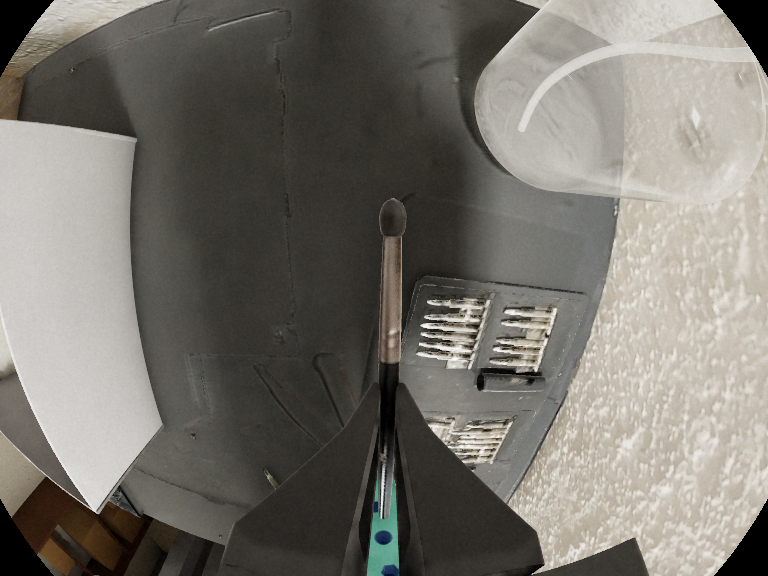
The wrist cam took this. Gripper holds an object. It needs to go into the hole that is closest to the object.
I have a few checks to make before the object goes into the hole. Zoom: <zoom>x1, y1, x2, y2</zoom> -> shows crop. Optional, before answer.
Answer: <zoom>340, 476, 440, 576</zoom>
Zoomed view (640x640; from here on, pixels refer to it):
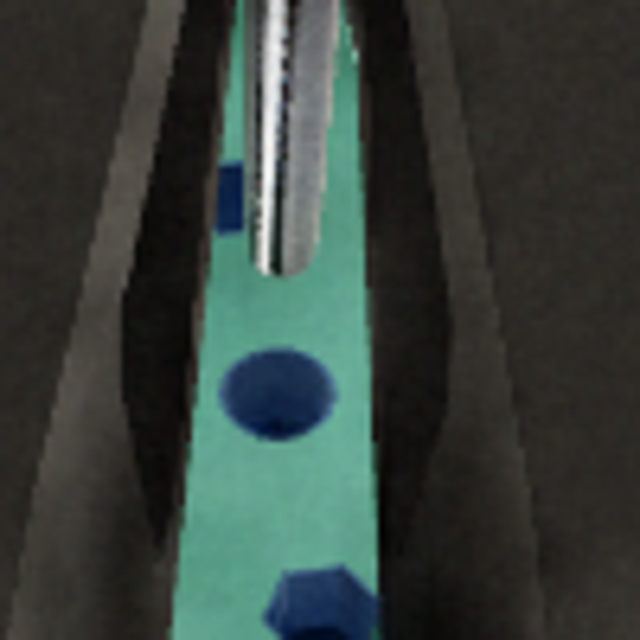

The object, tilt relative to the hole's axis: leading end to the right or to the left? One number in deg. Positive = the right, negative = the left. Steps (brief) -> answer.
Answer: Leading end at (280, 264)
30 mm back along its center line: (288, 56)
If it were straight, that would be at (286, 61)
The difference has a component of 2.6 px to the right
At about 14.17 px/mm, that's 2.6 / 14.17 = 0.2 mm
Its tail end leans asin(0.2 / 30) = 0° that way
Answer: 0

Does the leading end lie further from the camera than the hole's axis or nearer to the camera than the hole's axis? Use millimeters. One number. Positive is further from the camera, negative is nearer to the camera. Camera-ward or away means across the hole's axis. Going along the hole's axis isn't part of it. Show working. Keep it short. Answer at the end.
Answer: Leading end at (280, 264), hole at (277, 393)
Gap along the axis ≈ 20.4 mm
Pushed straight in, it lands at (277, 370)
Its miss has a component of 22.5 px further from the camera
Scale that way ≈ 9.11 px/mm
Offset = 22.5 / 9.11 = 2.5 mm
Answer: 2.5
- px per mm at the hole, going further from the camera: 9.2
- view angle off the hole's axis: 27°
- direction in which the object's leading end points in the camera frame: [-0.02, 0.97, 0.25]
